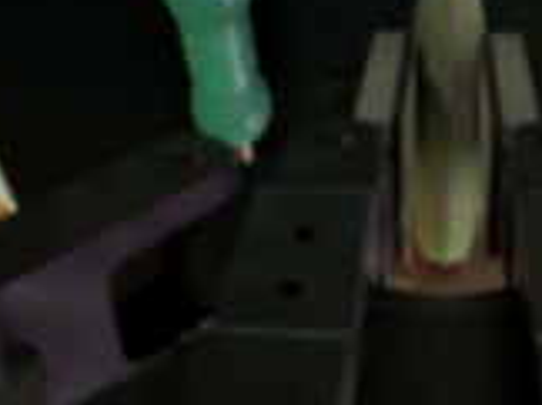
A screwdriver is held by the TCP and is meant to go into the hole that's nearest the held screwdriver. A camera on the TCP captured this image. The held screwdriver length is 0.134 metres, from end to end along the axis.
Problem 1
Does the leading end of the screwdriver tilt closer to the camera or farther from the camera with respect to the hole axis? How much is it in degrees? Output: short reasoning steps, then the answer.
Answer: Leading end at [444, 245]
50 mm back along its center line: [446, 7]
If it were straight, that would be at [443, 34]
The difference has a component of 30.7 px farther from the camera
At about 3.74 px/mm, that's 30.7 / 3.74 = 8.2 mm
Its tail end leans asin(8.2 / 50) = 9° that way, so its leading end points closer to the camera
Answer: 9° closer
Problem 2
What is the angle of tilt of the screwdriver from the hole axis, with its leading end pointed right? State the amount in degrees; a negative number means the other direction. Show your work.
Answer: Leading end at [444, 245]
50 mm back along its center line: [446, 7]
If it were straight, that would be at [443, 34]
The difference has a component of 3.7 px right
At about 6.33 px/mm, that's 3.7 / 6.33 = 0.6 mm
Its tail end leans asin(0.6 / 50) = 1° that way, so its leading end points left
Answer: -1
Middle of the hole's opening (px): [436, 253]
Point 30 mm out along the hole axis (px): [434, 140]
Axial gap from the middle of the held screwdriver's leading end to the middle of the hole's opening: 2.9 mm
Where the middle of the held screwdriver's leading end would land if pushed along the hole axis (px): [444, 254]
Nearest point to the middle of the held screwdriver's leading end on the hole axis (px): [436, 243]
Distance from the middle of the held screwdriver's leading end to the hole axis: 1.7 mm
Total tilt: 9°
